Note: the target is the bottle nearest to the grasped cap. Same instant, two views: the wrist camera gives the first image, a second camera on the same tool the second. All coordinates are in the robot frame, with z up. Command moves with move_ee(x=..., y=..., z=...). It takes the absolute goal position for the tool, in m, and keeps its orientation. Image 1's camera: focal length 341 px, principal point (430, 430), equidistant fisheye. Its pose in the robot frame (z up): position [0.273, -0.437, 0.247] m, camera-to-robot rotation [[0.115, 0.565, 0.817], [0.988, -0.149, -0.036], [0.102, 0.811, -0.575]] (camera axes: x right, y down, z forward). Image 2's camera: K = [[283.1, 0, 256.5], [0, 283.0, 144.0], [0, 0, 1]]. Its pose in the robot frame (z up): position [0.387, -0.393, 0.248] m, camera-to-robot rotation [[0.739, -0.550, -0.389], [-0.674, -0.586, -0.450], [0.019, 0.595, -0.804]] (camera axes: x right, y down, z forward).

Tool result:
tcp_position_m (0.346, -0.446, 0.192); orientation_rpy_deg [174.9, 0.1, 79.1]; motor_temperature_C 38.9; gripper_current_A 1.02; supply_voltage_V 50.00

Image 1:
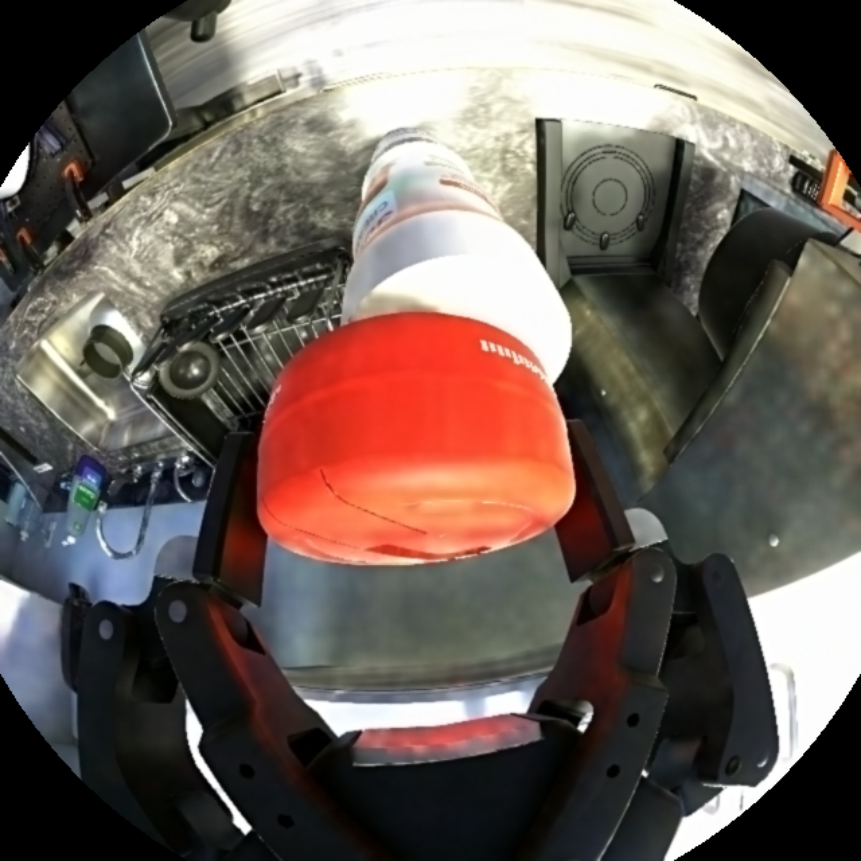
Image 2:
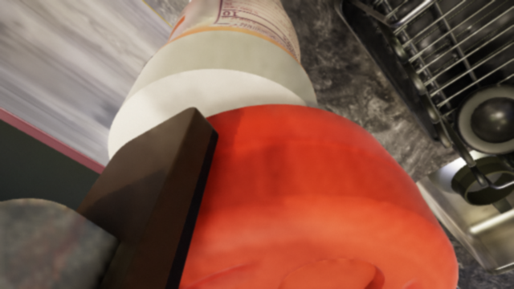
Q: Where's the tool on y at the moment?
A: -0.446
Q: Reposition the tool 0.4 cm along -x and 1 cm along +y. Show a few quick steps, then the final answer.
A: Now at (0.346, -0.446, 0.192)
Move by (-0.004, 0.010, 0.000)
x: 0.346 - 0.004 = 0.342
y: -0.446 + 0.010 = -0.436
z: 0.192 + 0.000 = 0.192
So: move_ee(x=0.342, y=-0.436, z=0.192)
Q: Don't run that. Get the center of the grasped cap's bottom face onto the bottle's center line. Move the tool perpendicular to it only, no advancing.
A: move_ee(x=0.341, y=-0.431, z=0.192)
